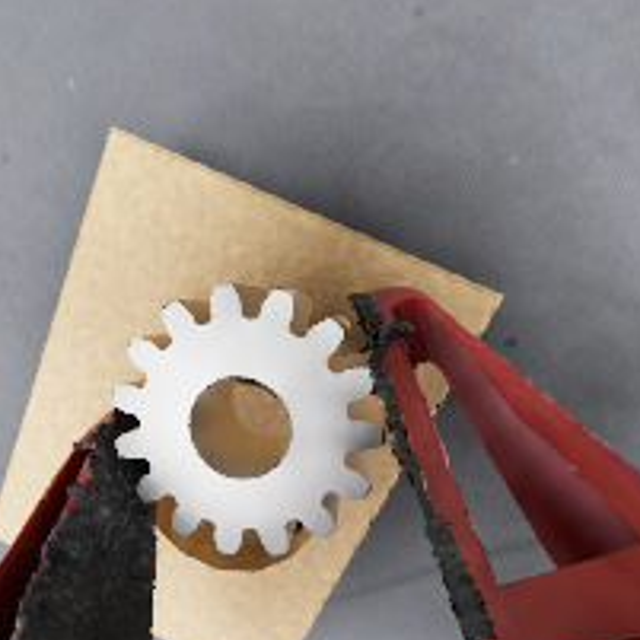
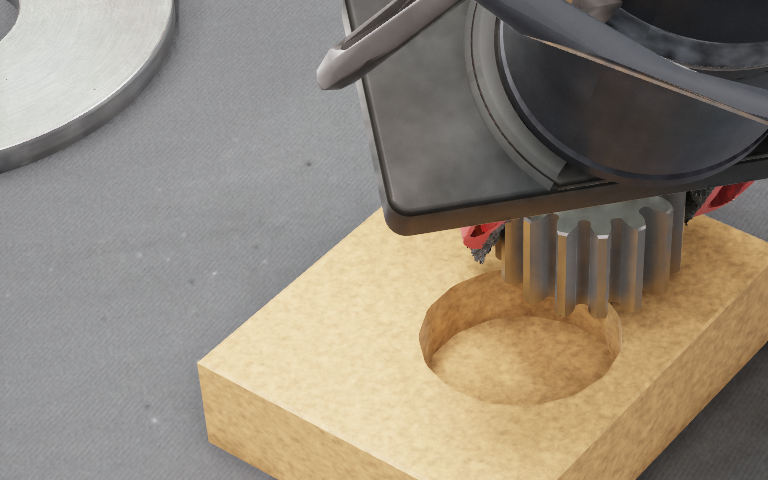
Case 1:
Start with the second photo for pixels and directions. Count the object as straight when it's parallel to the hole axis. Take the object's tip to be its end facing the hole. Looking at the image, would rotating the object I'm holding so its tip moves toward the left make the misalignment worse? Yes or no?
Yes

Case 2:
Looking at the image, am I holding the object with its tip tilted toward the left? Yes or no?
Yes

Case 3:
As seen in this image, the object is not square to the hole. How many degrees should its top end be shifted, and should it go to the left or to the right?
2 degrees, to the left

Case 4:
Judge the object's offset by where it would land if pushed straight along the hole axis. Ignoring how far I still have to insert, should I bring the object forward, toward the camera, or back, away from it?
I should bring it forward.

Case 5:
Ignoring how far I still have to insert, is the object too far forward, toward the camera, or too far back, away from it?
It's too far back.

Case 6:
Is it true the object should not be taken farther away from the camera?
Yes

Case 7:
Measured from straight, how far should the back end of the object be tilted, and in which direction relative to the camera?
2°, away from the camera

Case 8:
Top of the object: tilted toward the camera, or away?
Toward

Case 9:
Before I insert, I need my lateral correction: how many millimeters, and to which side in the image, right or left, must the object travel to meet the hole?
16 mm, left

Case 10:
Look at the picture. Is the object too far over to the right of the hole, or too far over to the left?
right
